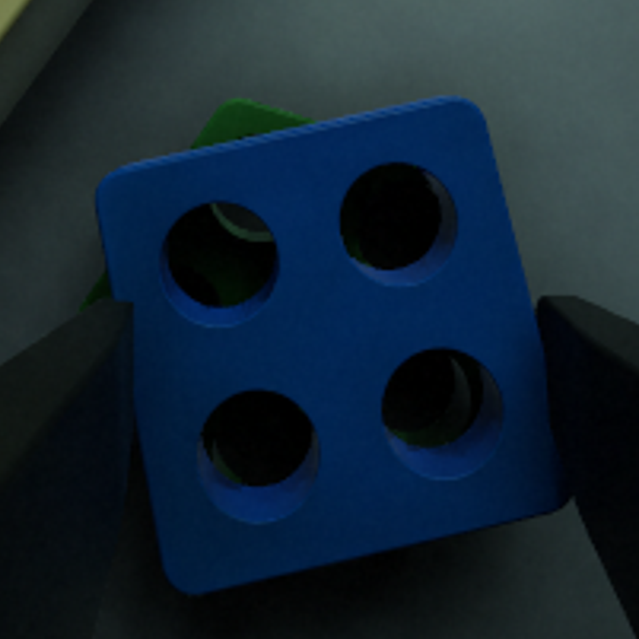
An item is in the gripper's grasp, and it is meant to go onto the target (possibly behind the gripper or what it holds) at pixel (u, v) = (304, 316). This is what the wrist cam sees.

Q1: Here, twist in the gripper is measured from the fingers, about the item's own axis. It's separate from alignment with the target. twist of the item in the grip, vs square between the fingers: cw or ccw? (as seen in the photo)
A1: ccw
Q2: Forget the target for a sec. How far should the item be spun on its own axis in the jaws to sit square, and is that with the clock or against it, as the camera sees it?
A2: 12 degrees with the clock
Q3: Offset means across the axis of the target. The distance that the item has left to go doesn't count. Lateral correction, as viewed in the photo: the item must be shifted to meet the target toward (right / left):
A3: Left
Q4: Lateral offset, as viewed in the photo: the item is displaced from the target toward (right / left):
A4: Right
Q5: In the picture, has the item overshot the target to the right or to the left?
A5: It has overshot to the right.
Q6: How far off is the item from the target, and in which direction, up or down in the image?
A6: 0.7 mm up
